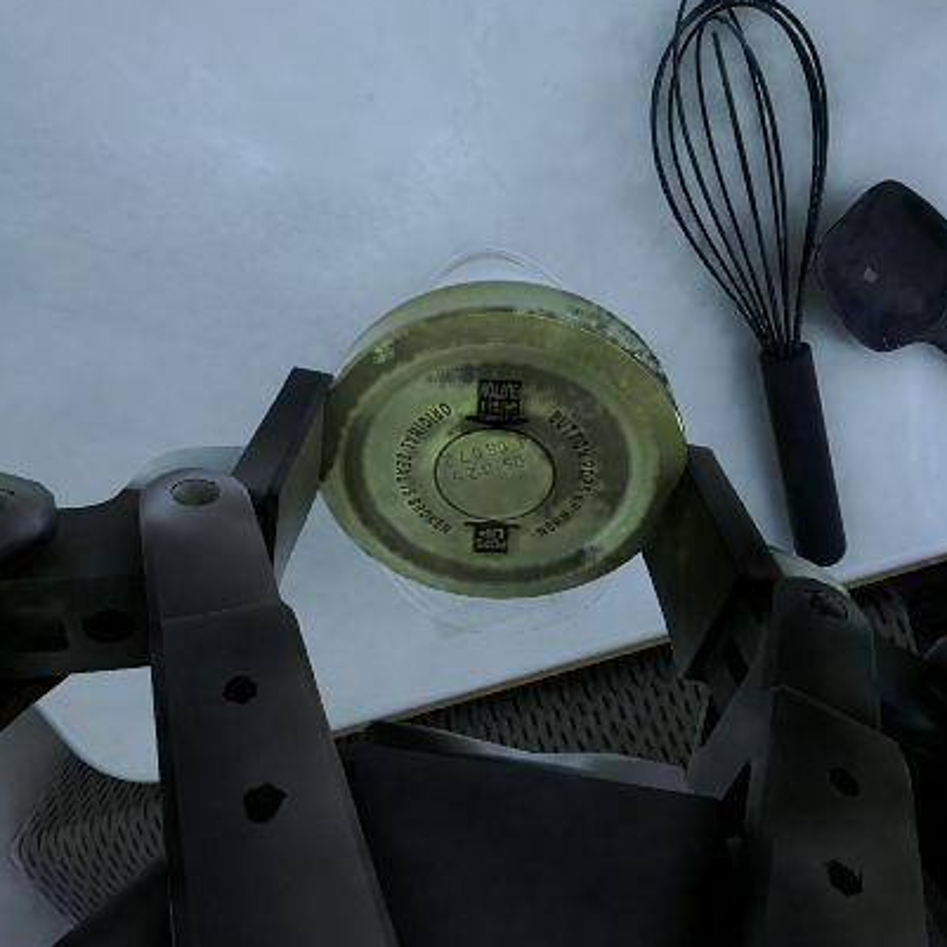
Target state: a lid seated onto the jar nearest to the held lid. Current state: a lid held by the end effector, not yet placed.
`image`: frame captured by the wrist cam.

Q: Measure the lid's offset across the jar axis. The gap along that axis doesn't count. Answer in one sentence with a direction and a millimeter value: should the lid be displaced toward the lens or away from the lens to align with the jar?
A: It should be displaced 27.7 mm away from the lens.
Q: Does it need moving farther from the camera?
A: Yes.
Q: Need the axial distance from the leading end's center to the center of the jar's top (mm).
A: 14.2 mm
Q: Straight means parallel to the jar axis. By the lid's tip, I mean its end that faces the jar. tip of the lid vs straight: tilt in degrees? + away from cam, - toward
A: -13.6°
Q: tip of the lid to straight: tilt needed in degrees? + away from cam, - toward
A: +13.6°
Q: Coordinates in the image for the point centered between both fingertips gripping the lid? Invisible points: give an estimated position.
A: (495, 439)
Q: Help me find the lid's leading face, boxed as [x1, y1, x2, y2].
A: [325, 278, 674, 562]
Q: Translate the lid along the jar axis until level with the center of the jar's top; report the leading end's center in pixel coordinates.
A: (496, 416)
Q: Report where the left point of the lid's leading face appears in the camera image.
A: (327, 444)
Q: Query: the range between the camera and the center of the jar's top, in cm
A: 14.7 cm
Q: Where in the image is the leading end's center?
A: (497, 443)
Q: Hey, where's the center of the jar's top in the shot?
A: (500, 530)
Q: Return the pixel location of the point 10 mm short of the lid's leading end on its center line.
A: (496, 477)
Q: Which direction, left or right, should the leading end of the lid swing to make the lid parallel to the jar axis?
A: left
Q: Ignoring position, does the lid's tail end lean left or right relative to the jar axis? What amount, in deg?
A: left, 2.4°
